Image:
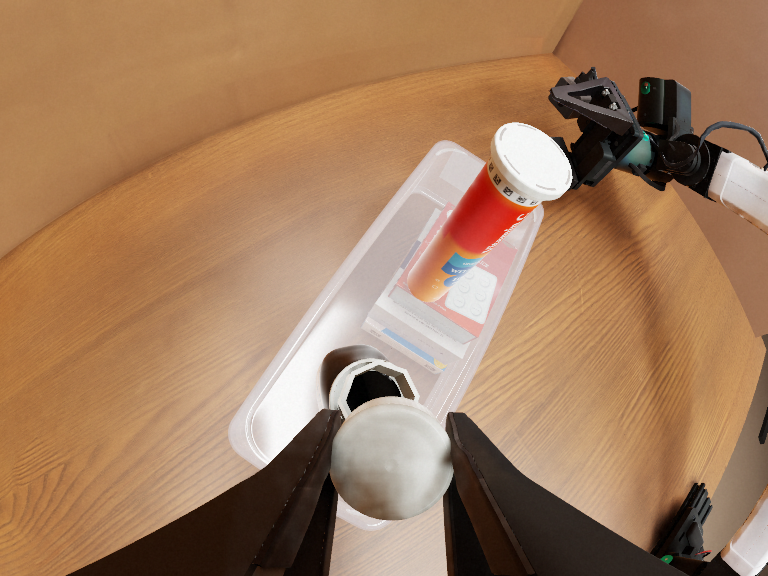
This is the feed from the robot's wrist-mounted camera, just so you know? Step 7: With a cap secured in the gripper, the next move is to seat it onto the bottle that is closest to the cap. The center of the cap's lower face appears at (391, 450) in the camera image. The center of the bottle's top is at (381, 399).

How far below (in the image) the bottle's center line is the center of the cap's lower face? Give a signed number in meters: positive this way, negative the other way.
0.0148
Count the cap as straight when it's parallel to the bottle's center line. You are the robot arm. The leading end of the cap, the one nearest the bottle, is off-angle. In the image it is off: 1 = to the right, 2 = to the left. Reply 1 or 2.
1
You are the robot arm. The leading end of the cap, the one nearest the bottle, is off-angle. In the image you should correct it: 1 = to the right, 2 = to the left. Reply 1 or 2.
2
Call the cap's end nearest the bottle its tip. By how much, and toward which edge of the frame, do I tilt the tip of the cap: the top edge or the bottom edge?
8° toward the bottom edge
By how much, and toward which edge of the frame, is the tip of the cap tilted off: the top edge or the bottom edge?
8° toward the top edge
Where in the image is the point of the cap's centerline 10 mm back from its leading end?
(391, 459)
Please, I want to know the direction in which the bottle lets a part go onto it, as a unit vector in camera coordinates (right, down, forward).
[-0.21, 0.34, 0.92]
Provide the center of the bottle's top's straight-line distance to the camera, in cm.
11.3 cm
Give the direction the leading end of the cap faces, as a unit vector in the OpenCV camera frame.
[0.02, 0.21, 0.98]
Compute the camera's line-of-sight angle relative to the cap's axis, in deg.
13°
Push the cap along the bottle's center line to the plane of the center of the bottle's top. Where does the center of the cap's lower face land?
(381, 446)
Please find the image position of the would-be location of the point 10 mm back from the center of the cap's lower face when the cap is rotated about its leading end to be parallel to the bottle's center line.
(400, 454)
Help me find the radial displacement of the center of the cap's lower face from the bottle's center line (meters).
0.0148 m
